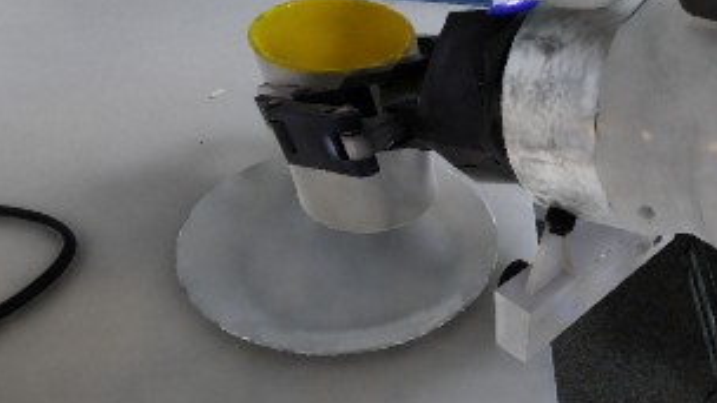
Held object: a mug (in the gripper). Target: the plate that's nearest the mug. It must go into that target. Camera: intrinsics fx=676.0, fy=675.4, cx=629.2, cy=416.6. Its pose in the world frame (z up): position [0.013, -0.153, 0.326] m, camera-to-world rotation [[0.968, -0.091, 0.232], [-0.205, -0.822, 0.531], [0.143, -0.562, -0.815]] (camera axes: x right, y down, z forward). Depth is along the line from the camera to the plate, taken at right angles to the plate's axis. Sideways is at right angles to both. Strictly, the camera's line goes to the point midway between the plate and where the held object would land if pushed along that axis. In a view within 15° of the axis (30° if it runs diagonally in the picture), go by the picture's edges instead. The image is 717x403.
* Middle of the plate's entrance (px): [345, 236]
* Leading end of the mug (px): [370, 191]
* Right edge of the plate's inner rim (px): [490, 219]
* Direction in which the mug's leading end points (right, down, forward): [-0.11, 0.59, 0.80]
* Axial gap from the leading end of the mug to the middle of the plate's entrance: 16.2 mm
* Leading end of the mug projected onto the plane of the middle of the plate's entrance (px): [374, 212]
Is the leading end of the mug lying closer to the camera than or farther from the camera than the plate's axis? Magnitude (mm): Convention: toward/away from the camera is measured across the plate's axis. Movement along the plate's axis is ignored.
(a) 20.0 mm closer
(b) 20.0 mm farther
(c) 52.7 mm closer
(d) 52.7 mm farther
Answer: b
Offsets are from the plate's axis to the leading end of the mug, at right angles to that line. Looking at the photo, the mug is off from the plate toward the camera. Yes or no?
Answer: No
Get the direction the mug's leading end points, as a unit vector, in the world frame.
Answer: [0.02, -0.04, -1.00]
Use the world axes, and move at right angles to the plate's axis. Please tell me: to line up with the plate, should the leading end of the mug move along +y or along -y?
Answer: -y
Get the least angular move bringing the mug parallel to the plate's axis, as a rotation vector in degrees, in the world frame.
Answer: [2, 1, 0]
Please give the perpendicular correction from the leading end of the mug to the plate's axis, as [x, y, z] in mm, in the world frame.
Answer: [-16.9, -22.8, 0.0]
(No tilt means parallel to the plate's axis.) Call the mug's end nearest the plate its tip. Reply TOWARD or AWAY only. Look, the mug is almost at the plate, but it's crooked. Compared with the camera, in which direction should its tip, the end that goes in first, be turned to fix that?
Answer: AWAY
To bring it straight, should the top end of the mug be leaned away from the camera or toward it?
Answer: Lean it 2 degrees toward the camera.
